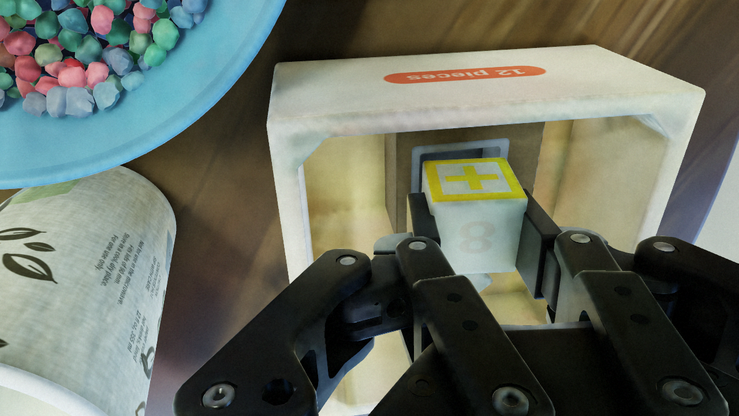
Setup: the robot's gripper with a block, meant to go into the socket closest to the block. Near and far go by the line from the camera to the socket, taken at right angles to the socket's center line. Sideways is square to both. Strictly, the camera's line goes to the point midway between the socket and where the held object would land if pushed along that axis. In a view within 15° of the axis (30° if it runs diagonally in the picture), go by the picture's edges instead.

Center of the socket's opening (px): x=457, y=186
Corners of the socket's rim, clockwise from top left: x=419, y=152, x=501, y=146, x=492, y=216, x=417, y=224

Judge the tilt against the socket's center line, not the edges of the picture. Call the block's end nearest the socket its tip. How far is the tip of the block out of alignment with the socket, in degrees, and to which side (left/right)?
6.6 degrees, right

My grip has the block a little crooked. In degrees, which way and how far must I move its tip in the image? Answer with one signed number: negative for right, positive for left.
6.6°
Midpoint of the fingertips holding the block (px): x=463, y=215
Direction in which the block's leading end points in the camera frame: [-0.01, -0.54, 0.84]
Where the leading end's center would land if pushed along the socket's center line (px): x=456, y=186
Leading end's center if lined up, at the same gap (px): x=462, y=193
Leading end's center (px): x=461, y=193
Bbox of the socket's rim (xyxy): [417, 146, 501, 224]
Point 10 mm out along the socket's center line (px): x=466, y=199

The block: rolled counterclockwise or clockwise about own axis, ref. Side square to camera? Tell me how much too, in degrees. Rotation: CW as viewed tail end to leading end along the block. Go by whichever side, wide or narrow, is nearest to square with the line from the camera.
Clockwise, 19.4 degrees
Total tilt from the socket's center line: 7.1 degrees
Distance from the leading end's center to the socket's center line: 0 mm
